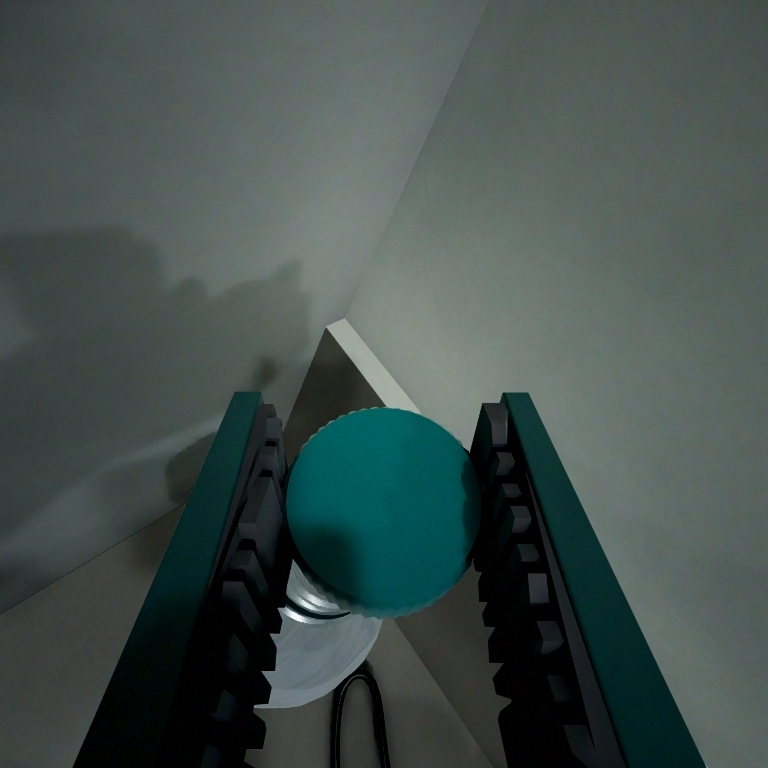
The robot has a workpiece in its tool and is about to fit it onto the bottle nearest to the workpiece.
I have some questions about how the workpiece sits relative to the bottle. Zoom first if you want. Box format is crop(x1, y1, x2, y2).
crop(190, 380, 520, 710)
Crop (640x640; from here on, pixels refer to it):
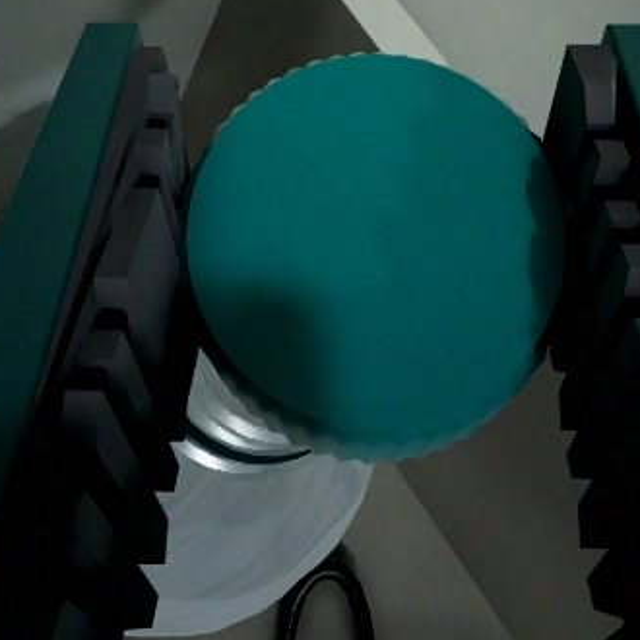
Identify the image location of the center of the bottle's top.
(294, 311)
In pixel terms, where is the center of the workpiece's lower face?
(373, 261)
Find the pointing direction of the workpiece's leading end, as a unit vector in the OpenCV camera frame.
[-0.02, 0.55, 0.84]
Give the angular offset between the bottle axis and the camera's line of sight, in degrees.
18
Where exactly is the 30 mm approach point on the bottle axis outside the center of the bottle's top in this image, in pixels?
(390, 247)
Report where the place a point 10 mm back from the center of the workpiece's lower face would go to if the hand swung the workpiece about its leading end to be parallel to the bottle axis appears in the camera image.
(417, 233)
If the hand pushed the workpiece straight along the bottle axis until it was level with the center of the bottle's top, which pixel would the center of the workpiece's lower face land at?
(297, 311)
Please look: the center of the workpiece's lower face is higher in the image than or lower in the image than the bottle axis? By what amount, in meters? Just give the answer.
0.0001 m lower
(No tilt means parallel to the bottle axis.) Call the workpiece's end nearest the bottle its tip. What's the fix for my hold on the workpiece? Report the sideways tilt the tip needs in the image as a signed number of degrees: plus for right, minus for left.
-19°
